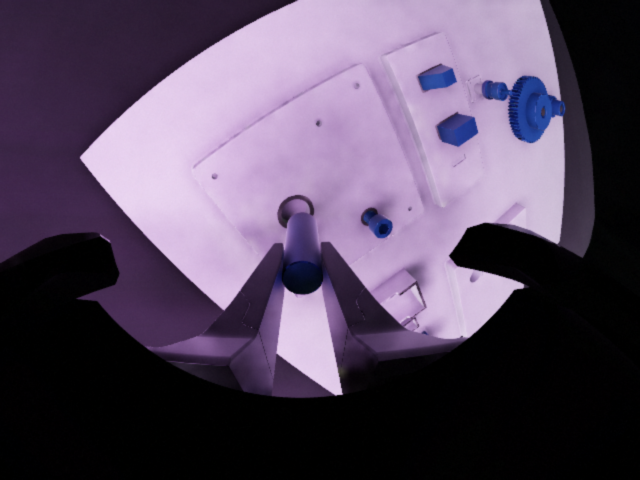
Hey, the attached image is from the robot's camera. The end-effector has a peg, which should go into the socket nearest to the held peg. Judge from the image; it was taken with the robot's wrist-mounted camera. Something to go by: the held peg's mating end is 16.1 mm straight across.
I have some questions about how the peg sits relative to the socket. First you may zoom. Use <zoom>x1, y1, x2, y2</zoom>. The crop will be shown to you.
<zoom>250, 170, 370, 290</zoom>
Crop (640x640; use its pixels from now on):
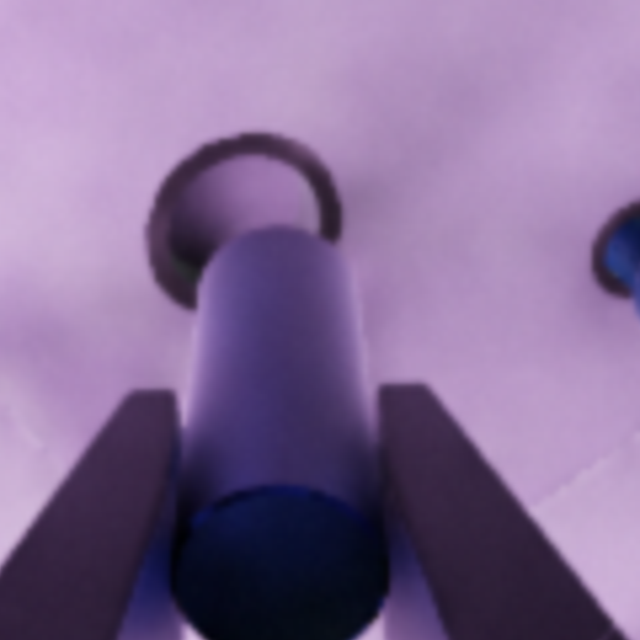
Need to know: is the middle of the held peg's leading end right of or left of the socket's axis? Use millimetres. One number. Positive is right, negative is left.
-0.2
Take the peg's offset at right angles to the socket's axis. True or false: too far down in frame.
True
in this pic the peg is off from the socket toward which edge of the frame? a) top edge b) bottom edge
b
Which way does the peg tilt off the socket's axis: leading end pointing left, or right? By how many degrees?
Right, 15 deg
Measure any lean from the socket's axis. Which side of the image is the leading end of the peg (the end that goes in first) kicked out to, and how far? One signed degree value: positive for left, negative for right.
-15°
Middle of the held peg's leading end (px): (278, 297)
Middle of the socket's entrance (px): (245, 230)
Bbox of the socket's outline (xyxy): [168, 156, 320, 301]
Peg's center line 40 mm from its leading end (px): (281, 513)
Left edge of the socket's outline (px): (167, 241)
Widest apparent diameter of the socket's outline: 159 px
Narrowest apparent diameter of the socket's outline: 139 px
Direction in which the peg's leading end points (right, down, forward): [-0.06, -0.46, 0.89]
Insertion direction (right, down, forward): [-0.32, -0.46, 0.83]
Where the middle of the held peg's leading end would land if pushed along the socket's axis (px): (244, 243)
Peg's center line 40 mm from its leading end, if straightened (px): (414, 509)
